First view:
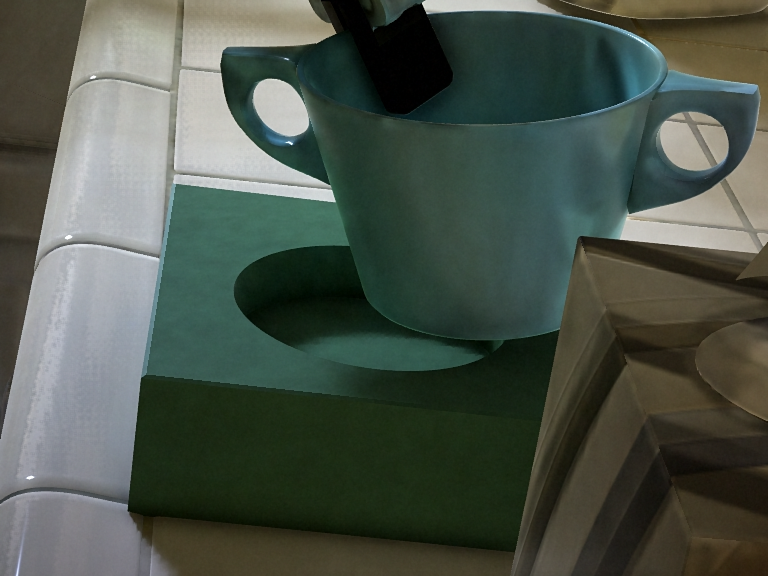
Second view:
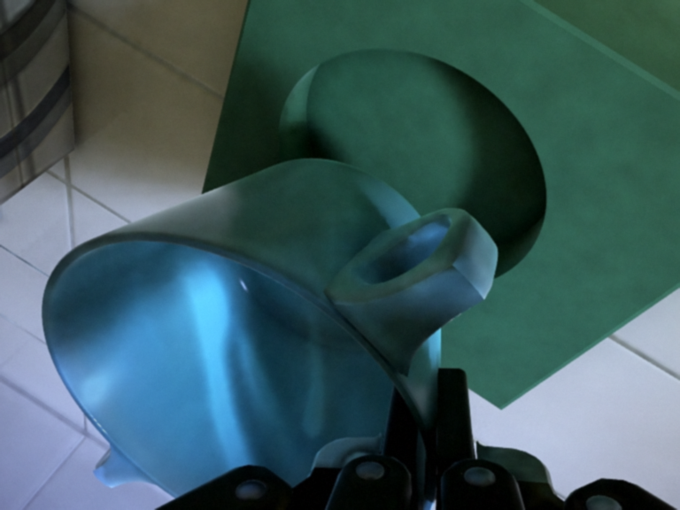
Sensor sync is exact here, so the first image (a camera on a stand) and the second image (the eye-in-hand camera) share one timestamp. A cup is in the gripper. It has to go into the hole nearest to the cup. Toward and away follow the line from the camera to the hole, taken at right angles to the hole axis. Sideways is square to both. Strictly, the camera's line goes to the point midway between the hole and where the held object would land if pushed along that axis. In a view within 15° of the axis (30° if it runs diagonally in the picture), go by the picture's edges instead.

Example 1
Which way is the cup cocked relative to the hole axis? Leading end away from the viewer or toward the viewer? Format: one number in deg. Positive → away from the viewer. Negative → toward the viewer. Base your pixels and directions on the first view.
0
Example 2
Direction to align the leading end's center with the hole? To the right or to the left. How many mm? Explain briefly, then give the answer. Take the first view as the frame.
Leading end at (483, 291), hole at (371, 304)
Gap along the axis ≈ 10.5 mm
Pushed straight in, it lands at (477, 325)
Its miss has a component of 107.7 px to the right
Scale that way ≈ 3.59 px/mm
Offset = 107.7 / 3.59 = 30.0 mm
Answer: 30.0 mm left
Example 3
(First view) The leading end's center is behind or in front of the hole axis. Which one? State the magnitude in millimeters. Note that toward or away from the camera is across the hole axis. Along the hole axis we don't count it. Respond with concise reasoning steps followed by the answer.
The first view: leading end at (483, 291), hole at (371, 304)
The second view: leading end at (334, 255), hole at (401, 182)
Let g be the gap along the axis, d the offset away from the first view's camera, and s the offset to the right in the first view
s ≈ 30.0 mm
In the first view it looks 8.3 mm out along the axis: 0.9 g + 0.43 d - 0.01 s = 8.3
In the second view it looks -4.5 mm across the axis (right is positive): 1.0 d - 0.09 s = -4.5
Solving: g = 10.4 mm, d = -1.8 mm
Answer: 1.8 mm in front
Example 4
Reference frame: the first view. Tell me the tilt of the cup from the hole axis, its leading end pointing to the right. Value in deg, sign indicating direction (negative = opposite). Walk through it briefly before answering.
Leading end at (483, 291)
50 mm back along its center line: (483, 119)
If it were straight, that would be at (513, 122)
The difference has a component of 29.9 px to the left
At about 3.76 px/mm, that's 29.9 / 3.76 = 8.0 mm
Its tail end leans asin(8.0 / 50) = 9° that way, so its leading end points to the right
Answer: +9
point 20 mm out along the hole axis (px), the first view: (381, 239)
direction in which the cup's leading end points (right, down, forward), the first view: [0.02, 0.91, 0.41]
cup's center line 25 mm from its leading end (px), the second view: (299, 306)
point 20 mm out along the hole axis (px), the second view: (370, 227)
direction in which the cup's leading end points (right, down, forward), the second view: [0.37, -0.56, 0.74]
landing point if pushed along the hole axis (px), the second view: (349, 233)
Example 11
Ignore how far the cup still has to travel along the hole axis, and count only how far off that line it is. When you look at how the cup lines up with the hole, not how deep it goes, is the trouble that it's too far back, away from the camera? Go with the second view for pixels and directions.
Yes
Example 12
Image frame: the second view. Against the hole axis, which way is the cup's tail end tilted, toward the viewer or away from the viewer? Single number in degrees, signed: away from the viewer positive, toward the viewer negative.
-9
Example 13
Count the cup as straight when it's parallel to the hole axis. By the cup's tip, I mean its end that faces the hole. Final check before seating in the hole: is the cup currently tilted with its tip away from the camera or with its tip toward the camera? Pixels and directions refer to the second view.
It is tilted with its tip 9° away from the camera.
